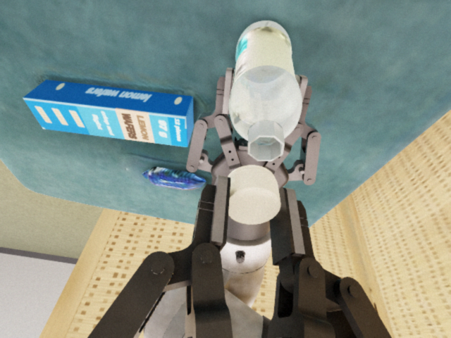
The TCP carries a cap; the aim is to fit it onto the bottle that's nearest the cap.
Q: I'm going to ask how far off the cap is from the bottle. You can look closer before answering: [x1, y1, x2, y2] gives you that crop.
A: [170, 110, 300, 240]
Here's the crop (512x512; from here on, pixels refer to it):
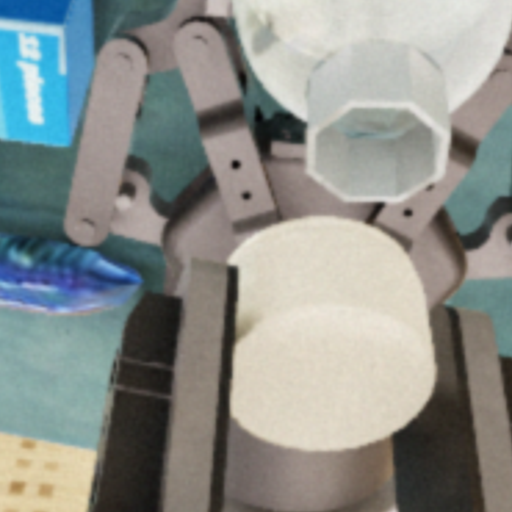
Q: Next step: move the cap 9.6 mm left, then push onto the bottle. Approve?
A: Not yet. That move goes the wrong way. Tilt the cap's rear end 5.4° left and 8.9° away from the camera, pivoting on its leading end. Move the cap 9.6 mm right. Then guide it straight on.
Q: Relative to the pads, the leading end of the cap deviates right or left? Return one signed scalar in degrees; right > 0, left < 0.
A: 0.4
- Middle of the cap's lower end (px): [316, 291]
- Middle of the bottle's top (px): [376, 154]
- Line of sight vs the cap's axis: 43.9°
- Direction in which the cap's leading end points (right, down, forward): [0.01, -0.64, 0.77]
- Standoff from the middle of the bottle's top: 29.2 mm
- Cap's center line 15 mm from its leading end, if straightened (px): [313, 376]
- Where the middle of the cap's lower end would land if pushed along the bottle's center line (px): [319, 157]
